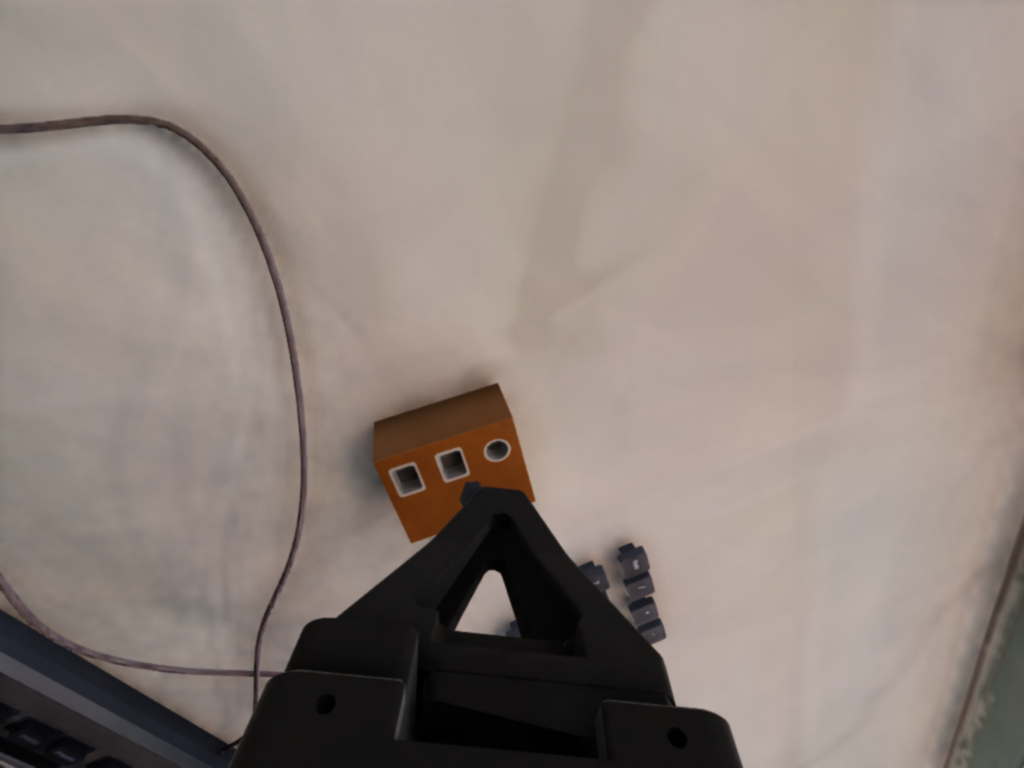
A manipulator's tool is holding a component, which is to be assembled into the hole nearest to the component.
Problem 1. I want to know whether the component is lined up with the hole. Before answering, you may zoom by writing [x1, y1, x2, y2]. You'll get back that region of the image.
[410, 420, 510, 520]
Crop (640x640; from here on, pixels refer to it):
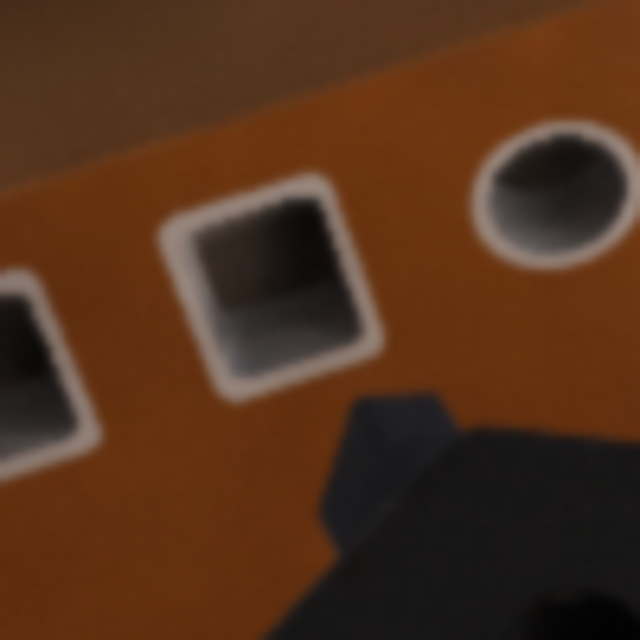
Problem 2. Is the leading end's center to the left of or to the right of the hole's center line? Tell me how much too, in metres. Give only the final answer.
0.0039 m right
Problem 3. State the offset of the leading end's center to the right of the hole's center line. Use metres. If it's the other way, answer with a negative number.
0.0039
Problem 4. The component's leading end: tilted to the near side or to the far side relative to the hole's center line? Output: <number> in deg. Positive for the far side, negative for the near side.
-6
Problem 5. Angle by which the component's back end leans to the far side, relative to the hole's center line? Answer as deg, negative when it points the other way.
6
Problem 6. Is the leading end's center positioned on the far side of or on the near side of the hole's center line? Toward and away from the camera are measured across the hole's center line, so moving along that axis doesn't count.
Near side
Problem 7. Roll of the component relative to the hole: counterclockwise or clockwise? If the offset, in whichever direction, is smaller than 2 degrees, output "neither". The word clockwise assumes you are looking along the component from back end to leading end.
Clockwise
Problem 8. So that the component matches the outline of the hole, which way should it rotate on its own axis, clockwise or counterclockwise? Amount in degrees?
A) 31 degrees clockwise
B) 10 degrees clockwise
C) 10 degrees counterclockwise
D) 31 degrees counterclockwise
D
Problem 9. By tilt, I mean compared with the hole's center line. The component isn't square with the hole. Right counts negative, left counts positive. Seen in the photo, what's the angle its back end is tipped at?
-13°
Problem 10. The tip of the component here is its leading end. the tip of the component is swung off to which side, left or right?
left
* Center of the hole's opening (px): (273, 289)
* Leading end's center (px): (378, 457)
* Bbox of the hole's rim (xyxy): [175, 191, 368, 385]
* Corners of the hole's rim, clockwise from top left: (175, 236), (315, 191), (368, 340), (232, 385)
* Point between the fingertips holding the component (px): (576, 575)
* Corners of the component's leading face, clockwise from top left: (353, 396), (444, 391), (402, 516), (313, 523)
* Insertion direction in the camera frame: [-0.22, -0.45, 0.86]
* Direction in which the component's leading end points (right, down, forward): [-0.45, -0.48, 0.76]
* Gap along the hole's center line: 0.0202 m
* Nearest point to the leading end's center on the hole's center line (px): (316, 507)
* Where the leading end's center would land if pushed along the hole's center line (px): (329, 242)
